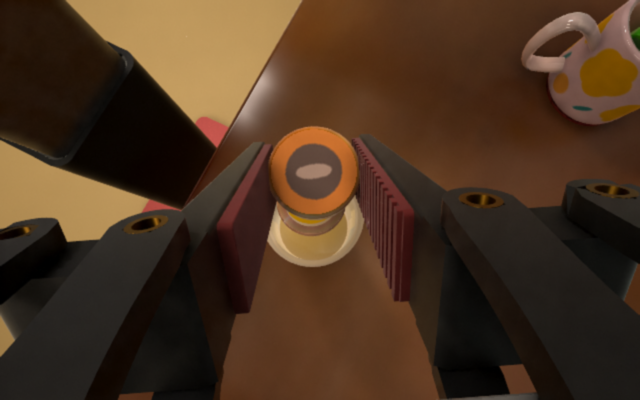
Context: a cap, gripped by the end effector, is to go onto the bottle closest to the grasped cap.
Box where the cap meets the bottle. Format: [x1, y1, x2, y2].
[240, 130, 390, 280]
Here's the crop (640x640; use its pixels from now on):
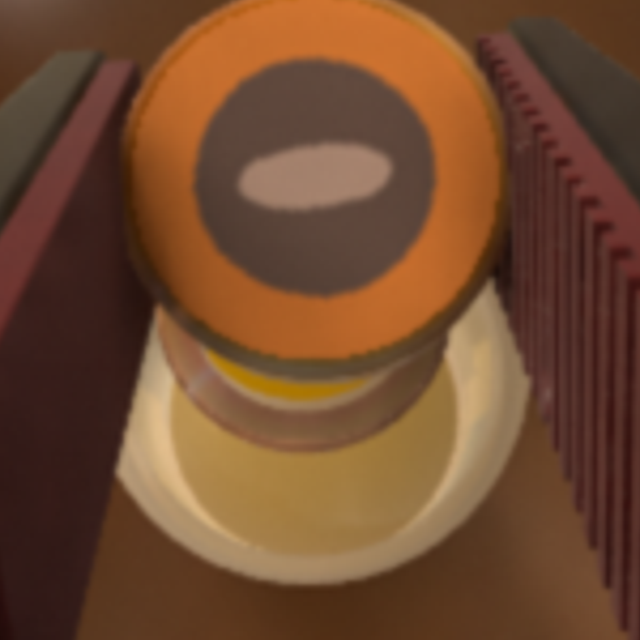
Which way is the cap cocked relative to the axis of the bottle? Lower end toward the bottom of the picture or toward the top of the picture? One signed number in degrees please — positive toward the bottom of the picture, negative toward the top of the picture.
-5
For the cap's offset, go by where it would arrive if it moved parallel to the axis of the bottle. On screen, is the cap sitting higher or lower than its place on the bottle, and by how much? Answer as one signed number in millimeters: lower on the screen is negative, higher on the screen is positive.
+2.3 mm
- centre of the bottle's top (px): (304, 296)
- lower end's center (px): (318, 203)
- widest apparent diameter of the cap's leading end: 364 px
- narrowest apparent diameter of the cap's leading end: 357 px
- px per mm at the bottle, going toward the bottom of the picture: 8.7
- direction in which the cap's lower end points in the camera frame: [0.00, 0.09, 1.00]
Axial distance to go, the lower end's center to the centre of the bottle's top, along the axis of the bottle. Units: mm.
Hard to tell from nearly end-on: roughly 32 to 48 mm. A side view would settle it.
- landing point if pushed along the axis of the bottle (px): (319, 276)
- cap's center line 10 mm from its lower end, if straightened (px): (318, 173)
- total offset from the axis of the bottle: 2.9 mm
